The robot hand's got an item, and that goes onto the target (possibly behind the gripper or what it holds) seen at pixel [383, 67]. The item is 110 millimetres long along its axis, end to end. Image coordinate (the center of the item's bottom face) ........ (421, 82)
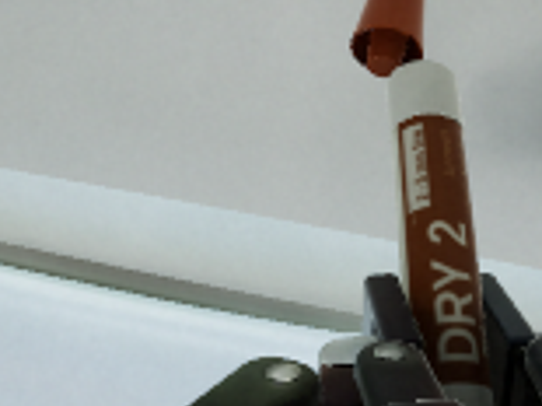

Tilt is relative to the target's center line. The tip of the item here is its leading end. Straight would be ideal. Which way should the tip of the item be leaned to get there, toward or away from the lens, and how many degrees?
Toward the lens, 3°
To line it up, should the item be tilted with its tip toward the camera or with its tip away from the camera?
Tilt it 3° with its tip toward the camera.
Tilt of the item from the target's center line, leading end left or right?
Left
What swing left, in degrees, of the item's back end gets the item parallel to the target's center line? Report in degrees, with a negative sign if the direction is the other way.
11
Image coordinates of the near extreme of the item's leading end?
(426, 58)
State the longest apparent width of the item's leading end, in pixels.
71 px
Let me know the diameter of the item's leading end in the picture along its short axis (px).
46 px
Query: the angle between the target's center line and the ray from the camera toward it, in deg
50°
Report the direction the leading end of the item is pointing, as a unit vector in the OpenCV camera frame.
[-0.03, -0.88, 0.47]
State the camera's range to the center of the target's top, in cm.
19.3 cm
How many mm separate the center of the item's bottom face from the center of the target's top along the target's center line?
2.3 mm
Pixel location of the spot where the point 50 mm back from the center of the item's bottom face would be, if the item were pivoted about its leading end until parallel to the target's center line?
(392, 262)
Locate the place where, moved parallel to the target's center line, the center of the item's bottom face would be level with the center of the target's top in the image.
(422, 75)
